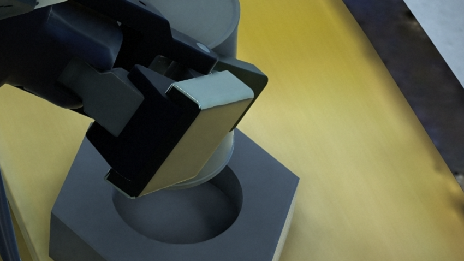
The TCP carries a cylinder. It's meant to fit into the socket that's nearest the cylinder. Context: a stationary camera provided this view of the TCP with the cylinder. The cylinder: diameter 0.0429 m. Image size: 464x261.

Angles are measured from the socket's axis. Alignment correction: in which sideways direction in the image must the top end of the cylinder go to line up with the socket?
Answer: Right
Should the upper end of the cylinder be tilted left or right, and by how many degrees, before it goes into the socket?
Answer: Right, 4 degrees
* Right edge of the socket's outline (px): (242, 201)
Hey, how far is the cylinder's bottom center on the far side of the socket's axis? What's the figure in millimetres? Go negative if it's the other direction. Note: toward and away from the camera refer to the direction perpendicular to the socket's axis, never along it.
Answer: -0.6
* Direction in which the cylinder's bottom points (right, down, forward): [-0.02, 0.66, 0.75]
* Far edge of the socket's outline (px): (182, 145)
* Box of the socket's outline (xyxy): [111, 144, 242, 244]
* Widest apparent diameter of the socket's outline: 132 px
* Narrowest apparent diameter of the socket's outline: 98 px
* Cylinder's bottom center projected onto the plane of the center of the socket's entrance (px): (163, 193)
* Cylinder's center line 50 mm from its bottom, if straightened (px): (181, 31)
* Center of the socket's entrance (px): (177, 193)
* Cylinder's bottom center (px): (169, 140)
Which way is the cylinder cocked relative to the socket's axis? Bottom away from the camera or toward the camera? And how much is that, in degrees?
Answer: Away, 2 deg
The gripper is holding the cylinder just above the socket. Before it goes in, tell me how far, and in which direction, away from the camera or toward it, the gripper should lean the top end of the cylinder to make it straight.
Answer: 2 degrees, away from the camera
